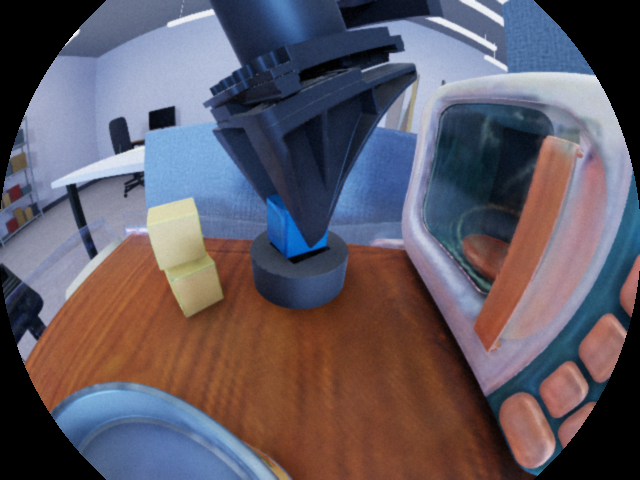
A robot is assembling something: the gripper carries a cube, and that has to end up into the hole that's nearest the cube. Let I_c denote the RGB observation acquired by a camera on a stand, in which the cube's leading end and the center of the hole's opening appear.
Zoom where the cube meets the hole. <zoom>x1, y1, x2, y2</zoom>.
<zoom>250, 200, 370, 320</zoom>
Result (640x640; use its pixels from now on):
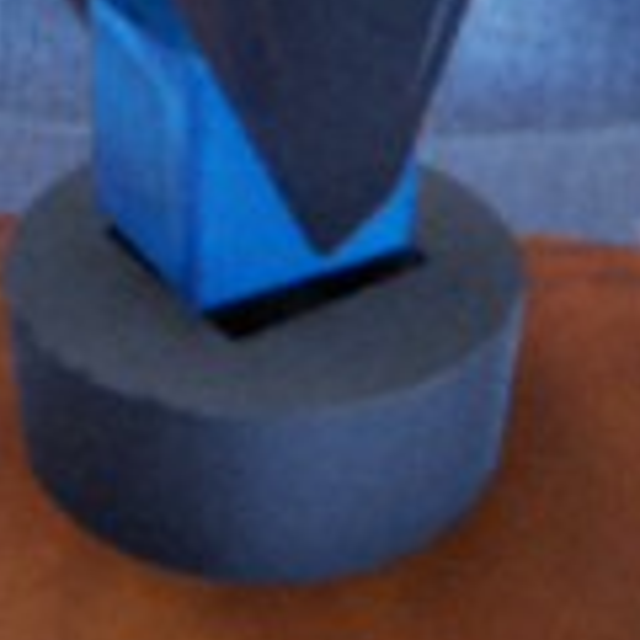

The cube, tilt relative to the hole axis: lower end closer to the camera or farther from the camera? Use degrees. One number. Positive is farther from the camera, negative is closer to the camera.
0

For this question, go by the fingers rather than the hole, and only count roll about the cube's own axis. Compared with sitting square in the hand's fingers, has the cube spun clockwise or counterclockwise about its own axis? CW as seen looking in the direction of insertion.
Clockwise

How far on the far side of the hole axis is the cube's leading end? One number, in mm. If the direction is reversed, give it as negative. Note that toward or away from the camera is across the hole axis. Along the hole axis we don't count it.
0.3

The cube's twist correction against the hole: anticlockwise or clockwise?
The twist correction is anticlockwise.

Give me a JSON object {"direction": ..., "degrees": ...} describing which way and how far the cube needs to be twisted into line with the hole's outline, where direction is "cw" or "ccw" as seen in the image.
{"direction": "ccw", "degrees": 6}

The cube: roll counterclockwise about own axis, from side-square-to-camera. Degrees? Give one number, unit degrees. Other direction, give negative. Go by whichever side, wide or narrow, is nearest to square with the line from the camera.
30
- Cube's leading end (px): [245, 224]
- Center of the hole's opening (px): [264, 243]
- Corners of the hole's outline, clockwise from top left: [99, 228], [288, 165], [433, 259], [233, 344]
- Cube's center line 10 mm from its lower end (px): [247, 151]
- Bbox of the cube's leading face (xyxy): [90, 150, 411, 317]
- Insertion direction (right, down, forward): [-0.07, 0.86, 0.50]
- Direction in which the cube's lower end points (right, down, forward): [-0.07, 0.86, 0.50]
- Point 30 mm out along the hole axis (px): [271, 16]
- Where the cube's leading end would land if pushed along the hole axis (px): [245, 242]
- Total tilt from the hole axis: 0 degrees
